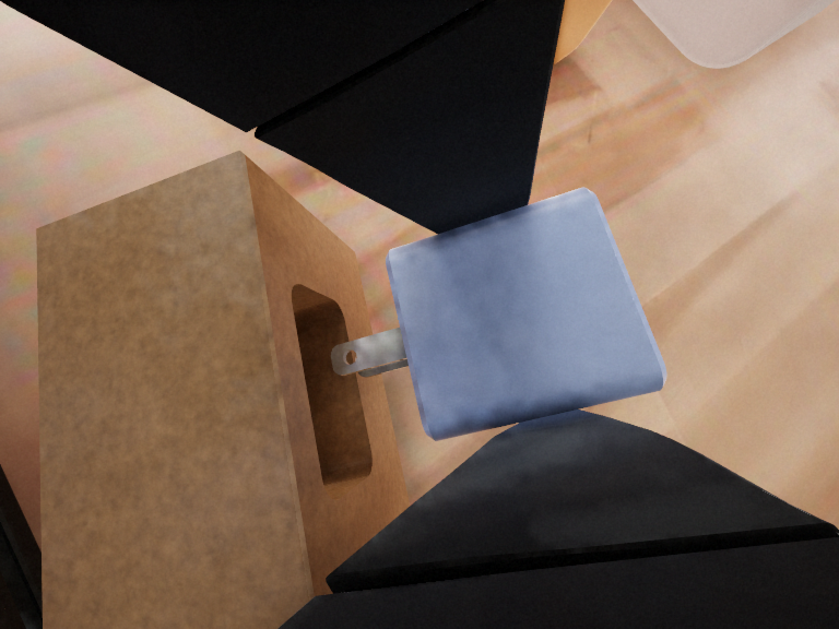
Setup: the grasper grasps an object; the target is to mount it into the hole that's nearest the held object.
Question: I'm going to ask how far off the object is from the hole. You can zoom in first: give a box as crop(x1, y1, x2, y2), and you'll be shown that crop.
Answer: crop(180, 139, 670, 629)
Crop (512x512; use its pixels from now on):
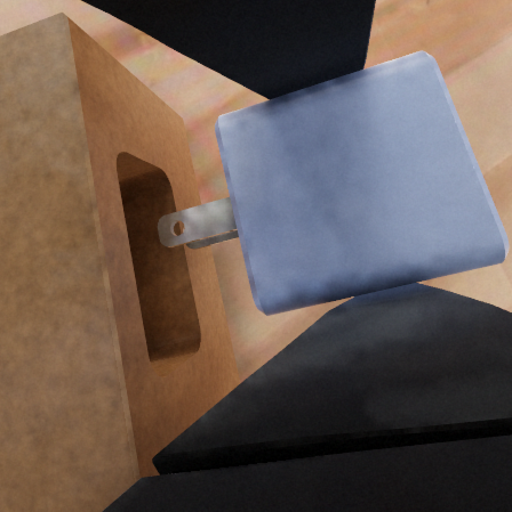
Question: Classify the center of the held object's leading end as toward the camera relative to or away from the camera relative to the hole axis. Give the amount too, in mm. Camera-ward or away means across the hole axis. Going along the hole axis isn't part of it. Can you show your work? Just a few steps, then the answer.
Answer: Leading end at (173, 235), hole at (162, 256)
Gap along the axis ≈ 1.2 mm
Pushed straight in, it lands at (168, 237)
Its miss has a component of 9.9 px away from the camera
Scale that way ≈ 1.99 px/mm
Offset = 9.9 / 1.99 = 5.0 mm
So: away, 5.0 mm
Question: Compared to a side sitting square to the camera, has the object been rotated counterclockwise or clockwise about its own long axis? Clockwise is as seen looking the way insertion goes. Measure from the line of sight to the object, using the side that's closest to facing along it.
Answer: clockwise
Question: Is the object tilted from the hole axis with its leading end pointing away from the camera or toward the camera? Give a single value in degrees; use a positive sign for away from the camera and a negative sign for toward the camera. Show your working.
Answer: If it were straight, the object would be seen about 68° from end-on
It's seen about 68° from end-on
Its back end leans 68 - 68 = 0°
So: 0
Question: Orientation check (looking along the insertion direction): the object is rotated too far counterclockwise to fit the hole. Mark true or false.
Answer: False
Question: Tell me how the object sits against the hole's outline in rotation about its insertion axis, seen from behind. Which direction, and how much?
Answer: Clockwise, 2 degrees
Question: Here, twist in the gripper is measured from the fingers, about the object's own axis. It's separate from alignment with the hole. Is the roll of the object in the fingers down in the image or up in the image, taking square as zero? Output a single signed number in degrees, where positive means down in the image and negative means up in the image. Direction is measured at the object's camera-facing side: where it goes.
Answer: -1
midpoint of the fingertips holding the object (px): (344, 192)
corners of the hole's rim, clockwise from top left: (112, 145), (168, 172), (204, 346), (153, 386)
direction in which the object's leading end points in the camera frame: [-0.95, 0.27, 0.16]
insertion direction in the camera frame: [-0.95, 0.27, 0.15]
